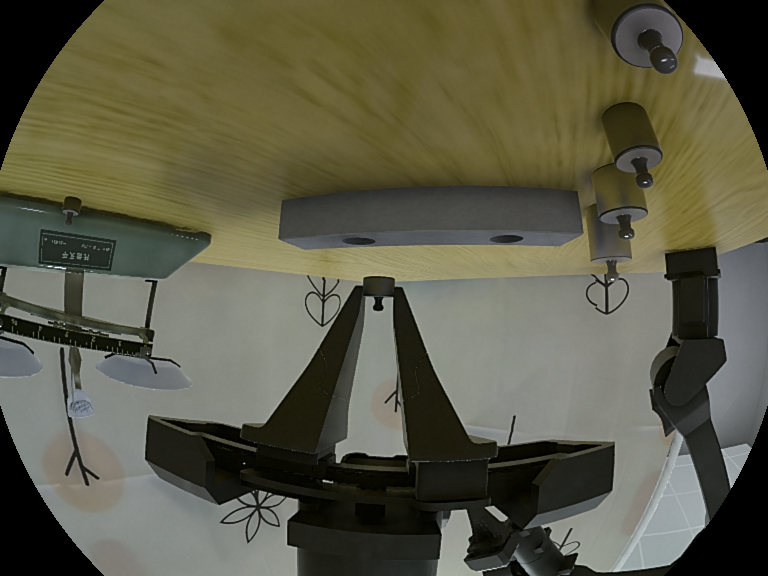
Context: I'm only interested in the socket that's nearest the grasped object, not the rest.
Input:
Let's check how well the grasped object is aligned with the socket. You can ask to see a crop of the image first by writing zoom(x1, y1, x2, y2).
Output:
zoom(310, 230, 420, 340)
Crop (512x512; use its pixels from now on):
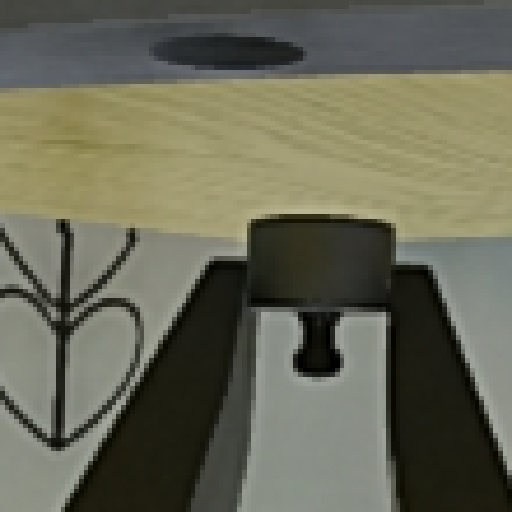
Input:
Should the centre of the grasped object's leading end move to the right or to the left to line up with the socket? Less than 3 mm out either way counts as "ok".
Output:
left
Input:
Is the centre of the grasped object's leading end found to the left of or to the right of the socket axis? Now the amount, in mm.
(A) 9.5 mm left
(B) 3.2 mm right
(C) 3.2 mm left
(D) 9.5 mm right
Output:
D
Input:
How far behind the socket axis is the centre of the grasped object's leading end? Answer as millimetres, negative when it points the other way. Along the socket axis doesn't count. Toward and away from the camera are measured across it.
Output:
1.4
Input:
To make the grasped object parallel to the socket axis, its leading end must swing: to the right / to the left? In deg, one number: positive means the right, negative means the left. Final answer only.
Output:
-1
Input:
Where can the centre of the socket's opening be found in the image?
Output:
[227, 53]
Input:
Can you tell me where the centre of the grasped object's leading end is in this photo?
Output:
[322, 223]
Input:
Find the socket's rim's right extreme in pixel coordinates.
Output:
[305, 54]
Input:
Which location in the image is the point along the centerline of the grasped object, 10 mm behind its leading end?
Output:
[318, 325]
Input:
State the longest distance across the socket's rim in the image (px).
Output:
156
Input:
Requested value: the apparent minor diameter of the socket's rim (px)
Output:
35
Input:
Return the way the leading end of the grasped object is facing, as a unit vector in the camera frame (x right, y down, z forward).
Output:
[0.03, -1.00, 0.09]
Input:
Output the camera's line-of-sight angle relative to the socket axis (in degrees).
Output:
77
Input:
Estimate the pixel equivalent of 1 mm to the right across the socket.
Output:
10.2
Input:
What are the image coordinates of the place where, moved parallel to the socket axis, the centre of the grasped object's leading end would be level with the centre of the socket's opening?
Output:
[324, 58]
